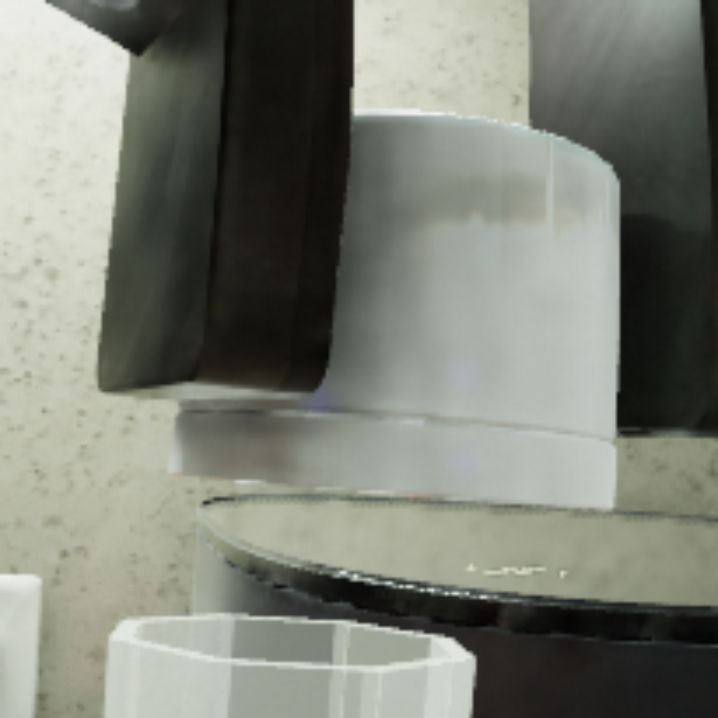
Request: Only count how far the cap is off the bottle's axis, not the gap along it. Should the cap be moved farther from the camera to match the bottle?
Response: No
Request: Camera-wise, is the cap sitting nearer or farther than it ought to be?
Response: farther
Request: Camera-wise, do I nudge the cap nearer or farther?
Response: nearer
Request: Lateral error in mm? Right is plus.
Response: 6.1 mm
